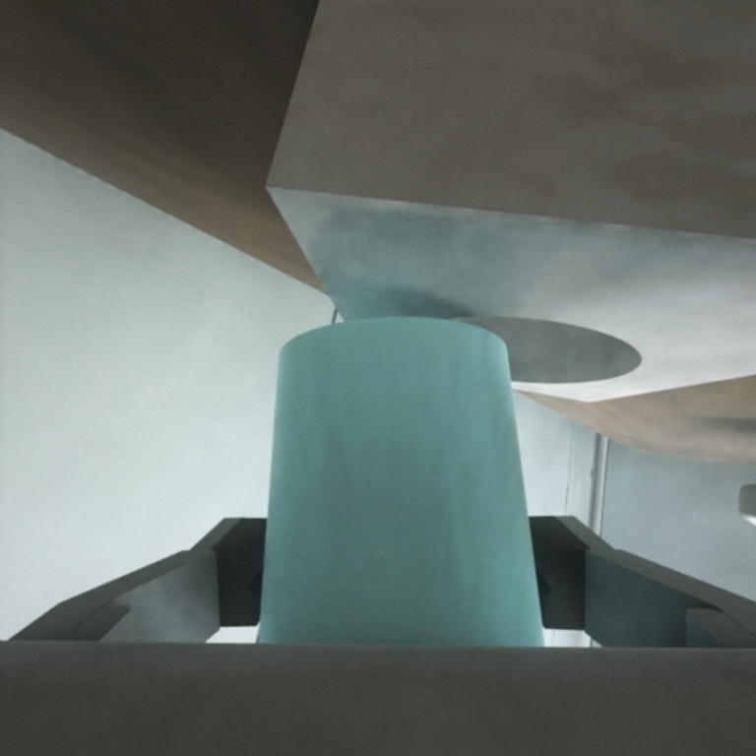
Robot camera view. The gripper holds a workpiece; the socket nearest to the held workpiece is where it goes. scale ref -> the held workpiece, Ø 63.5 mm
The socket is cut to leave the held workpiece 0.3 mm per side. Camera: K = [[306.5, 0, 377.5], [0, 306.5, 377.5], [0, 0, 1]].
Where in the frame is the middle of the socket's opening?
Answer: [503, 358]
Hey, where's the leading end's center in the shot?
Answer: [391, 363]
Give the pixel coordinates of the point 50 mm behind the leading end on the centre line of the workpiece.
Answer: [396, 551]
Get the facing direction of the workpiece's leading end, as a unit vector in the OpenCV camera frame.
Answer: [-0.02, -0.97, 0.25]
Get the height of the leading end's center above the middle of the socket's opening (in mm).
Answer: 9 mm
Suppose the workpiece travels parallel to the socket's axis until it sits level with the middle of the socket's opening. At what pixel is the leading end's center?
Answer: [396, 334]
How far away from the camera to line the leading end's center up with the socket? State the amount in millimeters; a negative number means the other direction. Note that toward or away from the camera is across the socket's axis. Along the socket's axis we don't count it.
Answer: 9
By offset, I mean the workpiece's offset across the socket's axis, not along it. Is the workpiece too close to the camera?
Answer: Yes.
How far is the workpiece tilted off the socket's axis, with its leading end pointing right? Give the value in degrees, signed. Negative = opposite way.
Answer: -13.1
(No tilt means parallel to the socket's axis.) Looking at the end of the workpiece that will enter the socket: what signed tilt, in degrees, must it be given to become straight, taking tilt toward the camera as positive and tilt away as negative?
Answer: 3.3°
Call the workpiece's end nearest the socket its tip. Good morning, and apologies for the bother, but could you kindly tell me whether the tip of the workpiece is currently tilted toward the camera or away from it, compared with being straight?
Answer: Away
